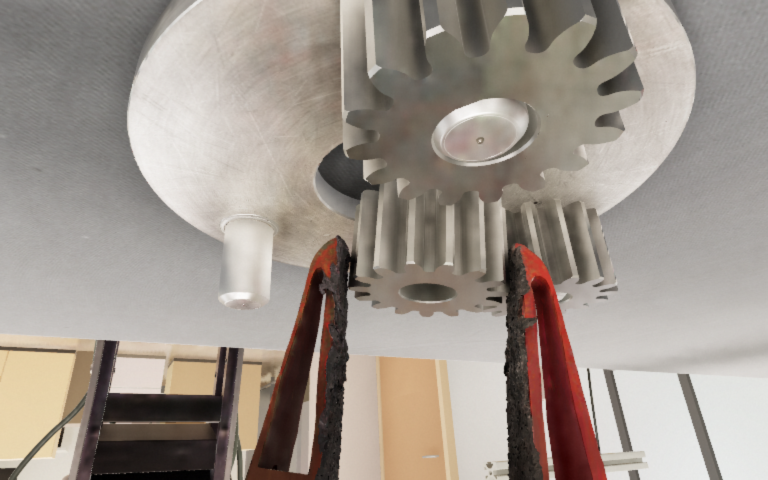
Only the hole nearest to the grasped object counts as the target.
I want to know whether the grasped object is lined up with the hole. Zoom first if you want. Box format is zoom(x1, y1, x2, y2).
zoom(230, 0, 620, 390)
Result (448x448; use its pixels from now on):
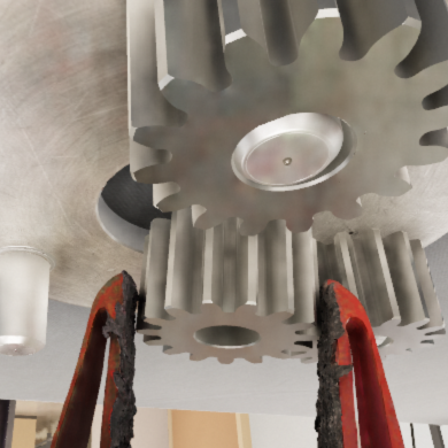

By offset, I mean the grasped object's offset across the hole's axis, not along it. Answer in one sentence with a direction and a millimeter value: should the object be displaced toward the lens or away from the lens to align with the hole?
It should be displaced 9.6 mm toward the lens.

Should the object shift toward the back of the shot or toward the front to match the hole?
Toward the front

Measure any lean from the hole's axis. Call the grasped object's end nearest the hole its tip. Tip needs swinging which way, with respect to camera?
Toward the camera.

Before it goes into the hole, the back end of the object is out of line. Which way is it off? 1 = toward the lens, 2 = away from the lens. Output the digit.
1

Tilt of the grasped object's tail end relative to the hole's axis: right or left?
Left
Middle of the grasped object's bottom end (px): (229, 243)
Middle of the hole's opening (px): (204, 211)
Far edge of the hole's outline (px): (210, 258)
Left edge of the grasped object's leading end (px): (146, 243)
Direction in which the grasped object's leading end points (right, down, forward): [0.06, -0.90, 0.43]
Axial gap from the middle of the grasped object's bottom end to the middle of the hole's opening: 0.0040 m
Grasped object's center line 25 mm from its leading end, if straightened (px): (239, 337)
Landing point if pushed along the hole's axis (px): (227, 229)
